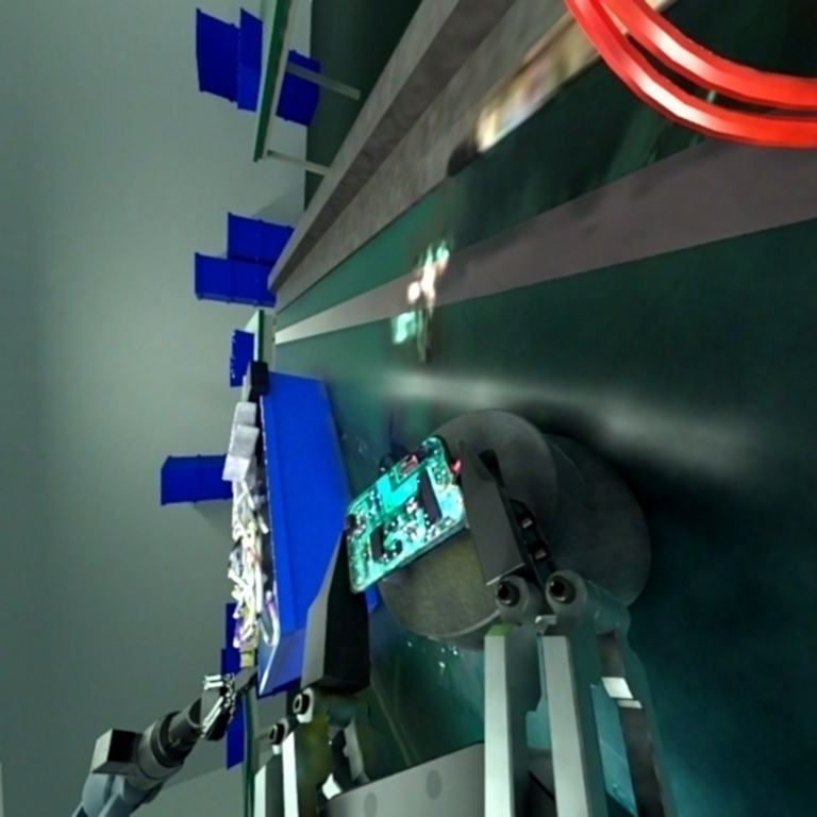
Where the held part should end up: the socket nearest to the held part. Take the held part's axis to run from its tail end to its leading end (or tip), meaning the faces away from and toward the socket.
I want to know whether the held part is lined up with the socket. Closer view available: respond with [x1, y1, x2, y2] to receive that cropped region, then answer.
[230, 370, 560, 700]
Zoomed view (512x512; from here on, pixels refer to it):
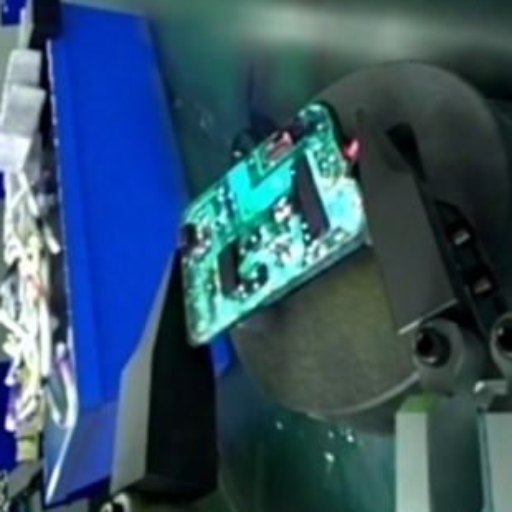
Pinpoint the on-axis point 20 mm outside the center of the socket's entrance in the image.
(292, 181)
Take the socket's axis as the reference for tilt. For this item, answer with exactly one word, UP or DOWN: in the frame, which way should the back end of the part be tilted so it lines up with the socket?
UP
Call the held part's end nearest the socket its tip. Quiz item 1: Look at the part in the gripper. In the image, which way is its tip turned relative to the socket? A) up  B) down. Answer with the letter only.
A
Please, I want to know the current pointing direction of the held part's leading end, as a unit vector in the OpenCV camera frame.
[0.69, 0.45, 0.57]
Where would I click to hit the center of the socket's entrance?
(340, 210)
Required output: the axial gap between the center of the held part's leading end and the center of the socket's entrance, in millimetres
5.0 mm
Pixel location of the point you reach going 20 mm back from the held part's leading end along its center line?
(262, 224)
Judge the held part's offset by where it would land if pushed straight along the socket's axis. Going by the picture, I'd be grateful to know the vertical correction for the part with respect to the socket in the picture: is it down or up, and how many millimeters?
Up, 12.1 mm
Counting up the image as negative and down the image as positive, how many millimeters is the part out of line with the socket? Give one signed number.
+12.1 mm
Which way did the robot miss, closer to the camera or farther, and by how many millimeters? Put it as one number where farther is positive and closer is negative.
-1.9 mm
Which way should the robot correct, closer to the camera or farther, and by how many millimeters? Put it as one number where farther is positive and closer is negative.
+1.9 mm
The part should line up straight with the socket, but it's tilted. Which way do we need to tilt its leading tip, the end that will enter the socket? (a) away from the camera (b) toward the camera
b
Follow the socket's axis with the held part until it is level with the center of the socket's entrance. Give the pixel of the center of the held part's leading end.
(325, 251)
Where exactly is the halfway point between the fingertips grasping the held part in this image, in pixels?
(263, 179)
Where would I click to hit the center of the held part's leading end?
(313, 244)
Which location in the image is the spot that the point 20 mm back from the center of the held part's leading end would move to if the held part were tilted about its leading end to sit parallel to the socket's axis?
(261, 216)
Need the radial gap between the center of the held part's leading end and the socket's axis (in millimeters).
12.3 mm
